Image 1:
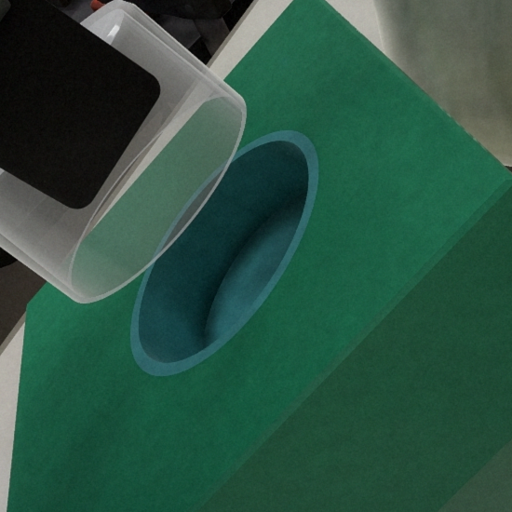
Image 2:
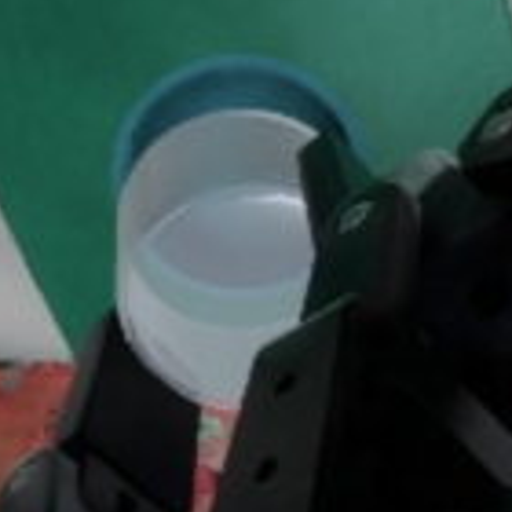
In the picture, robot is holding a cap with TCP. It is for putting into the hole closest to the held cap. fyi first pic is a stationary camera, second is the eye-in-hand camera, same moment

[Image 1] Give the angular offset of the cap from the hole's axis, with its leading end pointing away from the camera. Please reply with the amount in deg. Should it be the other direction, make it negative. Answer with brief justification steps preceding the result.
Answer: If it were straight, the cap would be seen about 70° from end-on
It's seen about 72° from end-on
Its rear end leans 72 - 70 = 2° away from the camera, so its leading end points toward the camera
Answer: -2
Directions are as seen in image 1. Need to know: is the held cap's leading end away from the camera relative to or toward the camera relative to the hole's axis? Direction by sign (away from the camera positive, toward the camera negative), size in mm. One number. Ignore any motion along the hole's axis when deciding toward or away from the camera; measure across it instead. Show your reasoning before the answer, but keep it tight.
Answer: Image 1: leading end at [155, 192], hole at [219, 245]
Image 2: leading end at [241, 227], hole at [240, 183]
Let g be the gap along the axis, d the offset away from image 1's camera, and s the offset downward in image 1
s ≈ -1.7 mm
In image 1 it looks 14.6 mm out along the axis: 0.9 g + 0.43 d = 14.6
In image 2 it looks 8.0 mm out along the axis: 0.37 g - 0.59 d - 0.71 s = 8.0
Solving: g = 16.7 mm, d = -1.0 mm
Answer: -1.0
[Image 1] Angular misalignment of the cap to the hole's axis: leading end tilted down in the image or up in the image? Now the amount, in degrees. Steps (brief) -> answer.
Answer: Leading end at [155, 192]
10 mm back along its center line: [111, 158]
If it were straight, that would be at [109, 162]
The difference has a component of 4.5 px up in the image
At about 5.88 px/mm, that's 4.5 / 5.88 = 0.8 mm
Its rear end leans asin(0.8 / 10) = 5° that way, so its leading end points down in the image
Answer: Down, 5°
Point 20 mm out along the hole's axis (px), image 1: [133, 189]
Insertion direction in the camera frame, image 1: [0.69, 0.54, 0.48]
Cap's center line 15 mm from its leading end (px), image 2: [247, 269]
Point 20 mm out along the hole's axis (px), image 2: [239, 225]
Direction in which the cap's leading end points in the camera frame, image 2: [-0.04, -0.38, 0.93]
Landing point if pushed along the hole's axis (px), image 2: [241, 192]
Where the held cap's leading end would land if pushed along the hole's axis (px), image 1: [226, 239]
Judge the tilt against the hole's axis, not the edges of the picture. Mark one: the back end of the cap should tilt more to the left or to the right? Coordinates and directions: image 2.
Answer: left
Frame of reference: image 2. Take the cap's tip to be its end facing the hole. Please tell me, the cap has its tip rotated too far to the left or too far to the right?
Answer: Too far to the left.
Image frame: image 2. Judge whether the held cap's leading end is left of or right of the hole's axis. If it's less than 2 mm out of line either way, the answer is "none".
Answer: none
